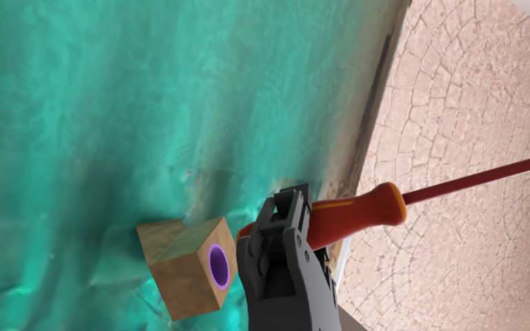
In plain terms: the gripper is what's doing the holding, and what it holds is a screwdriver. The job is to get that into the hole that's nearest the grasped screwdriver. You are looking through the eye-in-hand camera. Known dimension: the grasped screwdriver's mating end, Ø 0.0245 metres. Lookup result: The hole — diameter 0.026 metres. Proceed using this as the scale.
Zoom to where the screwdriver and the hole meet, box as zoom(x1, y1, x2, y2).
zoom(120, 91, 360, 331)
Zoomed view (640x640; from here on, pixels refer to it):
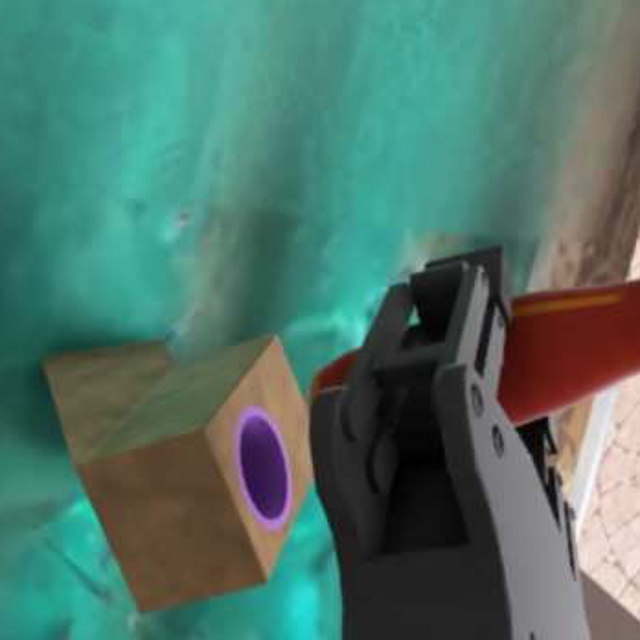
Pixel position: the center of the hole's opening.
[264, 466]
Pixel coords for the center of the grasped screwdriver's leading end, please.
[314, 415]
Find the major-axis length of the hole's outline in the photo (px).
106 px
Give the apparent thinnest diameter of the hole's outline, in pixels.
44 px
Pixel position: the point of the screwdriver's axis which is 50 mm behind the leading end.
[520, 356]
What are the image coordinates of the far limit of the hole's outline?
[284, 459]
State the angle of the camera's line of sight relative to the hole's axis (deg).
65°
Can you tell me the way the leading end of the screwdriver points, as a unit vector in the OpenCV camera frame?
[-0.93, 0.31, 0.18]
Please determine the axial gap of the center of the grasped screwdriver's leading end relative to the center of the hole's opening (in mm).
22.8 mm
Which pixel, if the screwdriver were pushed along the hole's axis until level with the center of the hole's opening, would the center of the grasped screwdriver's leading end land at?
[228, 439]
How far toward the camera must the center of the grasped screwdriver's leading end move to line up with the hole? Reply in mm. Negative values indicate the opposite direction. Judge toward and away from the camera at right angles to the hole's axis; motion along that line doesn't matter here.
-16.7
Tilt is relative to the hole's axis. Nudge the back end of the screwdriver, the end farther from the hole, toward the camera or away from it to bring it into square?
Toward the camera
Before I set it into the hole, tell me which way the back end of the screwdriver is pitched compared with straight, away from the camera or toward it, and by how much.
Away from the camera by 2°
